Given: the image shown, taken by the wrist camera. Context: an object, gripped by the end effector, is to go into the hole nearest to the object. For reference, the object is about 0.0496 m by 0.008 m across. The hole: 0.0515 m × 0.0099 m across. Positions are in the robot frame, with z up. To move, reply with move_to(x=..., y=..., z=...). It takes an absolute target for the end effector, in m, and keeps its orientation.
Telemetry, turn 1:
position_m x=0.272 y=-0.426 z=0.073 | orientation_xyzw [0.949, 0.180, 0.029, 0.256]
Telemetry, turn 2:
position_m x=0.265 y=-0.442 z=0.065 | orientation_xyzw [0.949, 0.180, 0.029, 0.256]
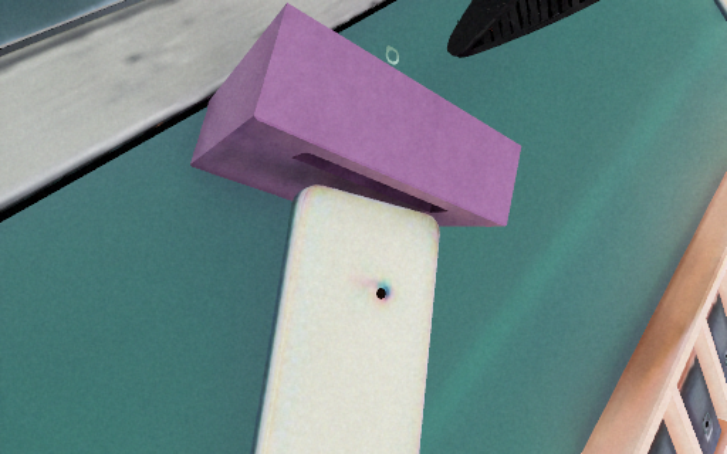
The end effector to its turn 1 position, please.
move_to(x=0.272, y=-0.426, z=0.073)
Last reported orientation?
[0.949, 0.180, 0.029, 0.256]
